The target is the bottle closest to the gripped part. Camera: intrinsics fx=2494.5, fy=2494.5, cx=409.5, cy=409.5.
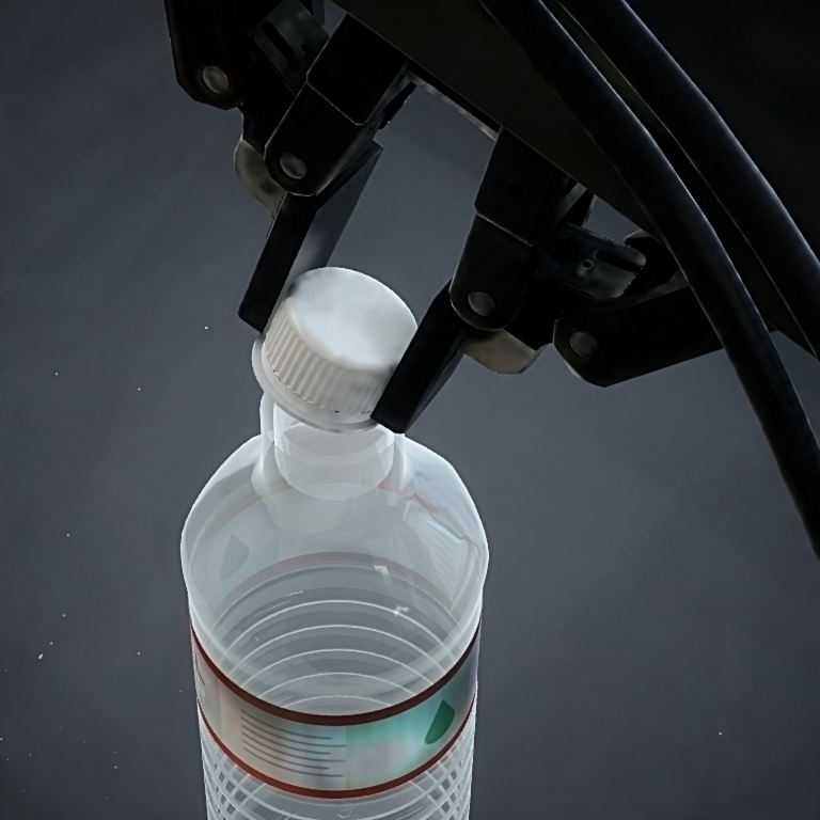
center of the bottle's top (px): (334, 407)
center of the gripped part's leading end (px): (322, 377)
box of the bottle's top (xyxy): [274, 361, 394, 455]
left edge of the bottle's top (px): (273, 407)
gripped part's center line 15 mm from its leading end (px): (352, 321)
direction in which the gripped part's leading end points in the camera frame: [-0.38, 0.66, 0.65]
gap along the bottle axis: 6.5 mm
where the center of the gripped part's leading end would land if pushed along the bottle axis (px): (322, 400)
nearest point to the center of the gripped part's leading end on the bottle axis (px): (334, 385)
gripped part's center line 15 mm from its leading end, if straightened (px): (321, 323)
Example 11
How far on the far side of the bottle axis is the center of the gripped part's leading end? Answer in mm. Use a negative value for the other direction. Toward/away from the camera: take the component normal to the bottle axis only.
1.7
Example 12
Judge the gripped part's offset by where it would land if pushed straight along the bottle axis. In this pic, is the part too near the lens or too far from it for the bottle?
Too far
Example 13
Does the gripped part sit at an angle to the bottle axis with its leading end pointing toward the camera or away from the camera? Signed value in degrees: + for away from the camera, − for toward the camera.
-6
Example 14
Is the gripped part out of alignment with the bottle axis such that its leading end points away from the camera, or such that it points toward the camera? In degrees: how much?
toward, 6°
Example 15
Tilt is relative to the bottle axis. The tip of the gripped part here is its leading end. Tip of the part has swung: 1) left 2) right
1
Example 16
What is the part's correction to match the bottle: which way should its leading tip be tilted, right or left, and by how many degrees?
Right, 21 degrees
